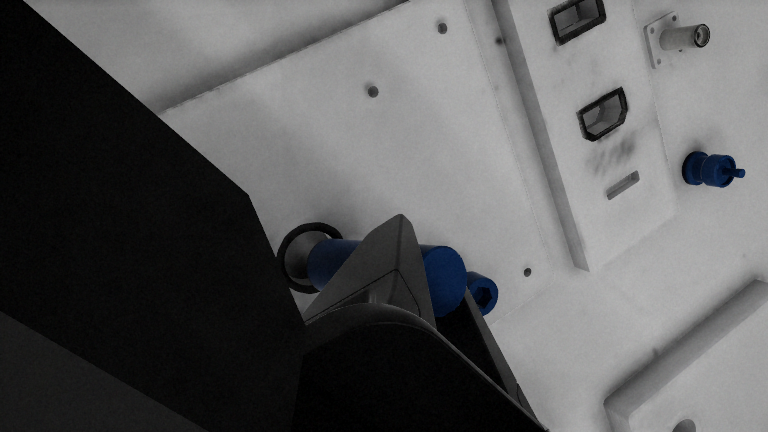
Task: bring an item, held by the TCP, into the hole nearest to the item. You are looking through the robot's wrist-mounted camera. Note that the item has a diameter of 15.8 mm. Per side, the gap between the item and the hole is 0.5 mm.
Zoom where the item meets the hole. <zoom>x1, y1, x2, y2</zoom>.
<zoom>260, 200, 490, 430</zoom>
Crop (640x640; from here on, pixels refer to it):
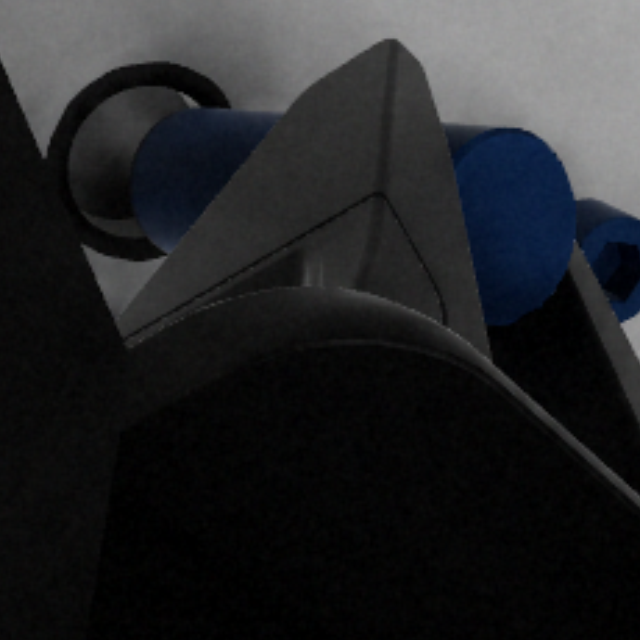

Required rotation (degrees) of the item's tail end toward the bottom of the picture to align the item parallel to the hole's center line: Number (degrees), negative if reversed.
9

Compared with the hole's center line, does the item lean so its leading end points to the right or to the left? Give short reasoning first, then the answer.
Leading end at (193, 182)
30 mm back along its center line: (364, 206)
If it were straight, that would be at (304, 269)
The difference has a component of 64.6 px to the right
At about 10.37 px/mm, that's 64.6 / 10.37 = 6.2 mm
Its tail end leans asin(6.2 / 30) = 12° that way, so its leading end points to the left
Answer: Left

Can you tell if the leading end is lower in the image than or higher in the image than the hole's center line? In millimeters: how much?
Lower, 1.2 mm

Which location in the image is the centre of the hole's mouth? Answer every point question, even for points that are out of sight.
(145, 163)

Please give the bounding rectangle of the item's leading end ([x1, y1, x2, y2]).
[126, 107, 256, 257]

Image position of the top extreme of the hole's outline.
(143, 85)

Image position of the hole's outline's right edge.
(221, 154)

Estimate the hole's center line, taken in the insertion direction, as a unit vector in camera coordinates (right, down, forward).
[-0.41, -0.18, 0.89]

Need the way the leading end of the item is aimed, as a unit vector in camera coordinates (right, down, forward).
[-0.59, 0.00, 0.81]

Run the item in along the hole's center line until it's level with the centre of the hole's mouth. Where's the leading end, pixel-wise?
(178, 170)
